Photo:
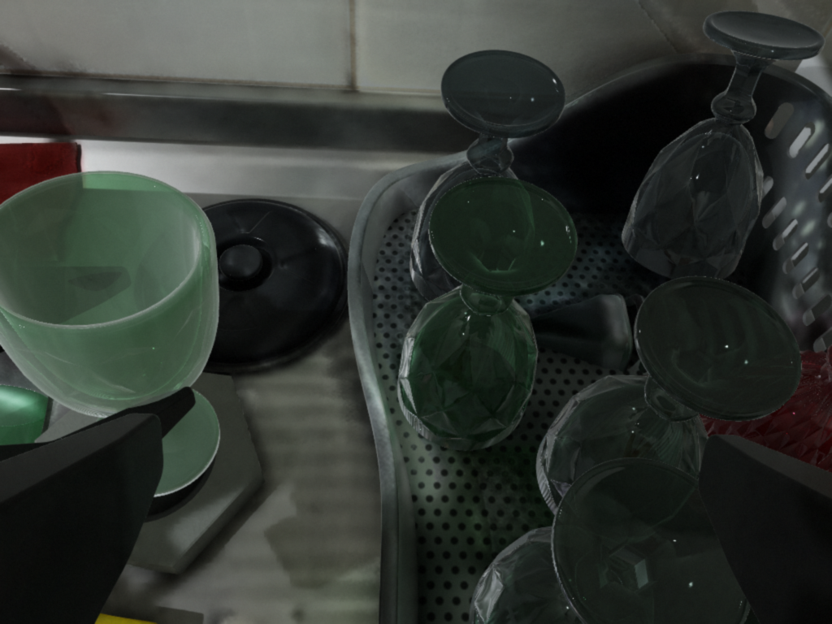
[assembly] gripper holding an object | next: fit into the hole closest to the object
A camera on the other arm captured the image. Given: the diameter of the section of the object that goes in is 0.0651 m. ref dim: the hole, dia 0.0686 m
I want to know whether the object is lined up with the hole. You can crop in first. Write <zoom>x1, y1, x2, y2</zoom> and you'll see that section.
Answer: <zoom>0, 90, 430, 520</zoom>
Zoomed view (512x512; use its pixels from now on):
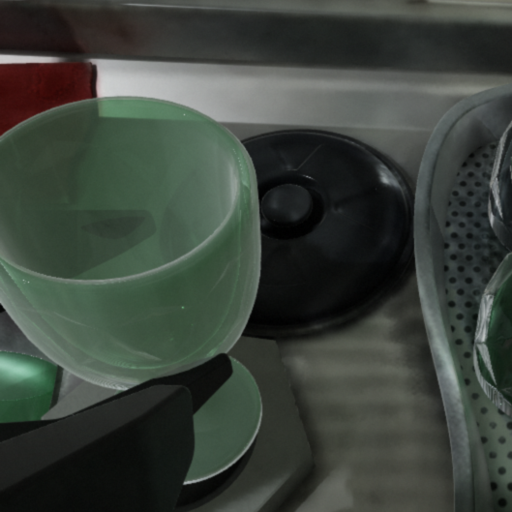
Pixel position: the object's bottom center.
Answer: (187, 416)
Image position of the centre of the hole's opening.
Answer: (175, 435)
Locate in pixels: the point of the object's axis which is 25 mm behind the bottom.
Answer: (178, 389)
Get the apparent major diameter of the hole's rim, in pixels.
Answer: 163
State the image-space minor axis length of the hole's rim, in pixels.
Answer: 131
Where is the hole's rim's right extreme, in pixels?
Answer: (250, 436)
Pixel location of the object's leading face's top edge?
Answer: (203, 354)
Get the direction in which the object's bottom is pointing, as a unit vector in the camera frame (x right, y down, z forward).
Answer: [-0.15, 0.61, 0.78]
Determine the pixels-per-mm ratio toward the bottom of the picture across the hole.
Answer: 2.1
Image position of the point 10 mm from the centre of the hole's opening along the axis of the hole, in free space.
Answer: (169, 426)
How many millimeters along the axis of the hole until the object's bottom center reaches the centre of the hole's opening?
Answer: 14 mm
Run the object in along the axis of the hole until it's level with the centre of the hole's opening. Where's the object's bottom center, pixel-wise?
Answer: (195, 427)
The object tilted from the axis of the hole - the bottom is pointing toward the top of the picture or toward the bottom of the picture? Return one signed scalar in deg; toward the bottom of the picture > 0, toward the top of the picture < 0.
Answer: 4
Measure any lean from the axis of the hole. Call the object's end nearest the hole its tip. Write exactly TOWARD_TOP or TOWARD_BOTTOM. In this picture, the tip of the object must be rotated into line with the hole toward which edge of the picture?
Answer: TOWARD_TOP
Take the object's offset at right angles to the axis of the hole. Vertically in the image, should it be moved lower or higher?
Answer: Lower
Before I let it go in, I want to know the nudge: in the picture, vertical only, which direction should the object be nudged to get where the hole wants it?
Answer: Down
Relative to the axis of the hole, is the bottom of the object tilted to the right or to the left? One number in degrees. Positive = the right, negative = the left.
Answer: -5
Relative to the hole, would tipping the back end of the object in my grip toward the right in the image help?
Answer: No
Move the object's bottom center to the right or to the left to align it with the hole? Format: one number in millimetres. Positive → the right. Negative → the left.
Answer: -8
